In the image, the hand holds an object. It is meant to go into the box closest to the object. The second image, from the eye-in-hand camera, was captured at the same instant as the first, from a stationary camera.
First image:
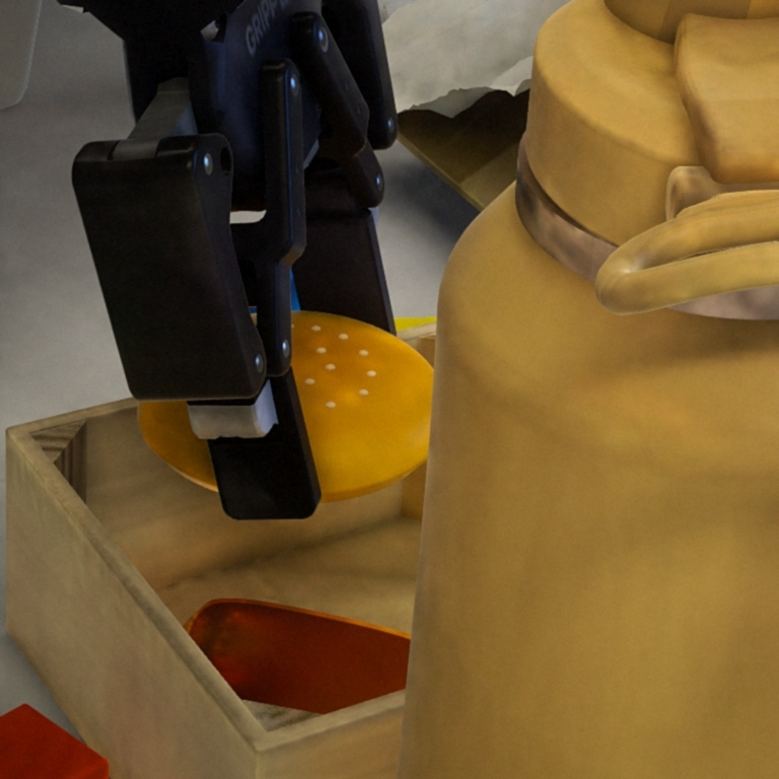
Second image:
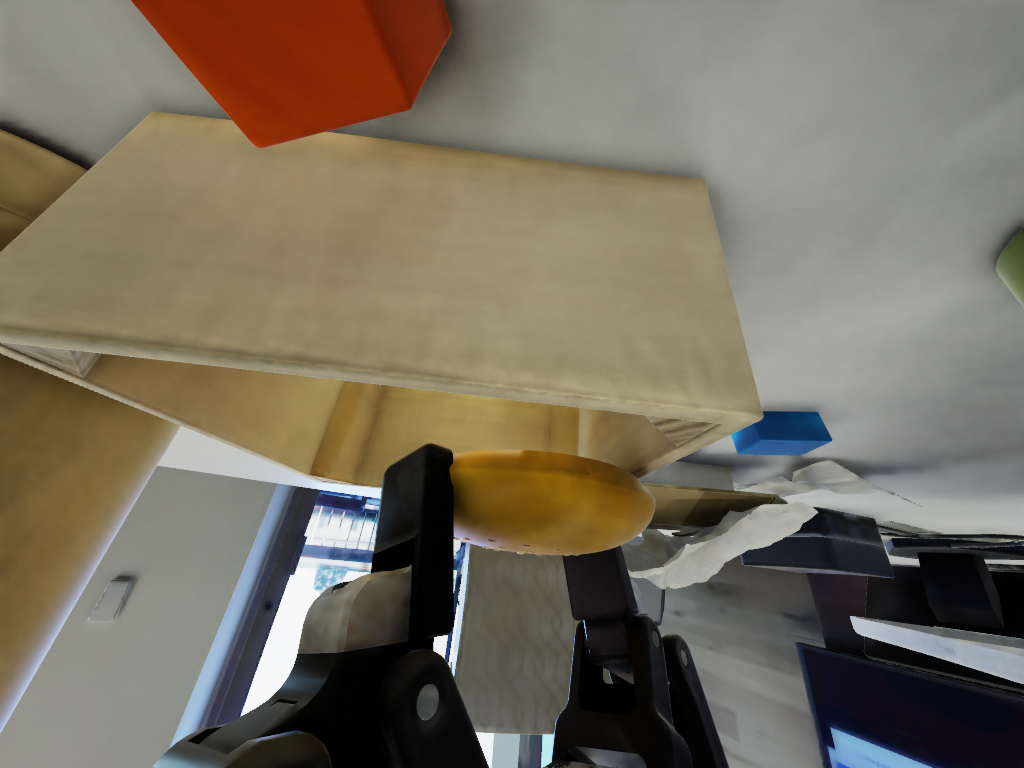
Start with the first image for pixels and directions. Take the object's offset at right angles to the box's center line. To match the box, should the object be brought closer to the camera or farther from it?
Closer
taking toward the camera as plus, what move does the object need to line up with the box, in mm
+26.7 mm
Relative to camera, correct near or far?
Near
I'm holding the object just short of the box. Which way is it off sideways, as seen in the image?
Left.
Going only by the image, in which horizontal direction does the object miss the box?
Leftward
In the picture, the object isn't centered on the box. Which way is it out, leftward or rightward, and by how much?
Leftward, 21.3 mm
